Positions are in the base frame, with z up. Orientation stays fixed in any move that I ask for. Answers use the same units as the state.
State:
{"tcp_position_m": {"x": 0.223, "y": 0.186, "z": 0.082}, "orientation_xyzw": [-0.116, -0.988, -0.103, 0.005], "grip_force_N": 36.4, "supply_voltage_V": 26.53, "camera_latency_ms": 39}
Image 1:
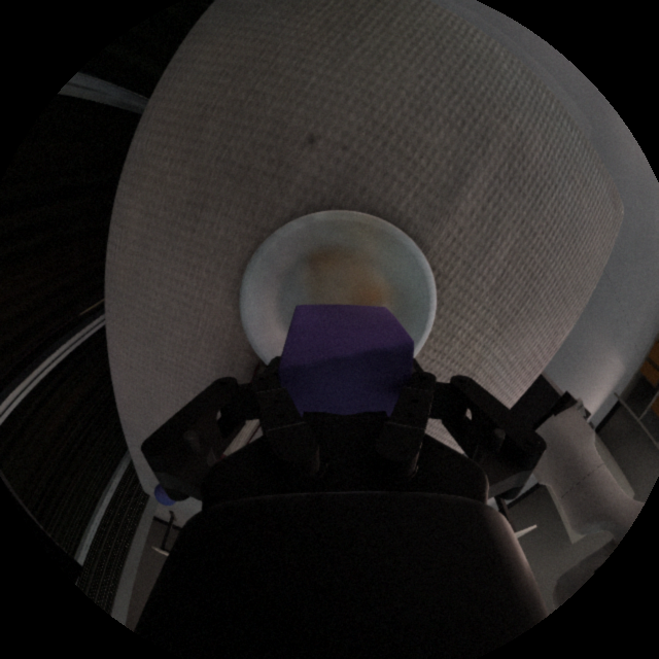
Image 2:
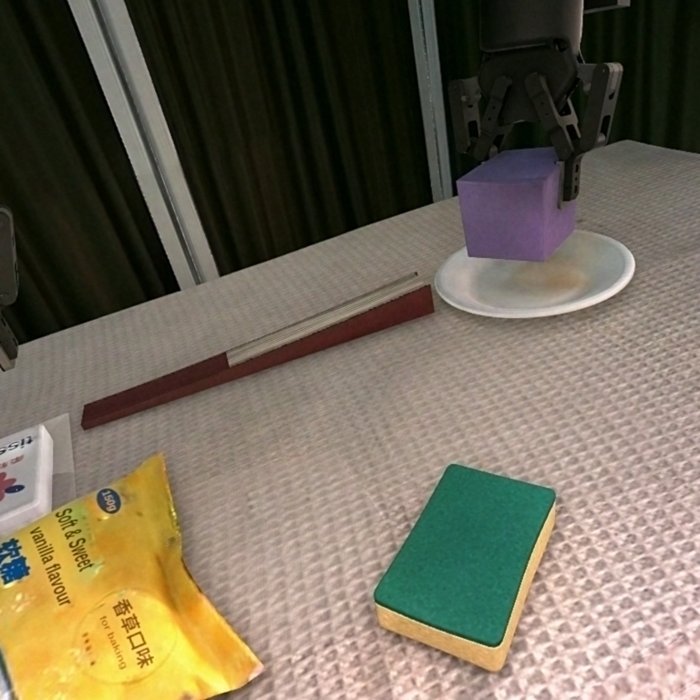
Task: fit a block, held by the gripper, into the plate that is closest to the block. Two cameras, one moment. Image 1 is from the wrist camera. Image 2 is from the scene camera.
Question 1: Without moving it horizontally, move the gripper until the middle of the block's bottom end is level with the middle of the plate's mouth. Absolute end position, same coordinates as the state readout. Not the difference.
{"x": 0.223, "y": 0.186, "z": 0.053}
